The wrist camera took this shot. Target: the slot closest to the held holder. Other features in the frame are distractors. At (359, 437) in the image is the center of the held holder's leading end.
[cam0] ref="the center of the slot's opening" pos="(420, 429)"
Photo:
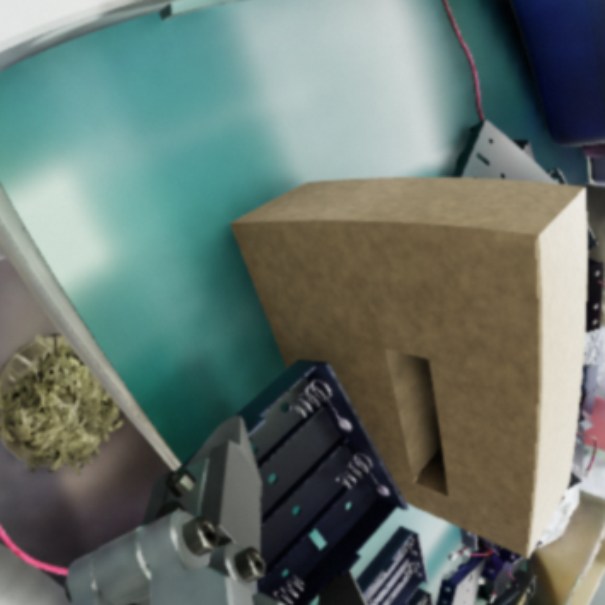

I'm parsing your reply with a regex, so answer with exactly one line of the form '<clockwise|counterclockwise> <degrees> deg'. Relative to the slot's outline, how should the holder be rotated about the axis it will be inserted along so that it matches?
clockwise 13.1 deg
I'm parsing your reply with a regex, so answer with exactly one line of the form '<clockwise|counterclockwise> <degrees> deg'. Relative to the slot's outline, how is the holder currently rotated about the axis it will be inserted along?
counterclockwise 13.1 deg
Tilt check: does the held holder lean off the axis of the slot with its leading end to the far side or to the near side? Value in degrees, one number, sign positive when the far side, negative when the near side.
-5.7
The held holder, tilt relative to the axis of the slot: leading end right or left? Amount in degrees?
0.9° right
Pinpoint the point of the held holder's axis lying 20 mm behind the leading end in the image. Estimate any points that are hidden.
(318, 479)
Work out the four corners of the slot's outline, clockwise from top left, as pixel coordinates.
(384, 348), (428, 359), (448, 496), (413, 481)
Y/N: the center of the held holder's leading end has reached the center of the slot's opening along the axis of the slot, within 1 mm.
No
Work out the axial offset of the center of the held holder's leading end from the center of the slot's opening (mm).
19
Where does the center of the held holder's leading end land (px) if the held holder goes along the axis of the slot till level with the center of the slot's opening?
(392, 402)
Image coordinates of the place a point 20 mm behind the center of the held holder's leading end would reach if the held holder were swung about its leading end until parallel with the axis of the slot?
(320, 478)
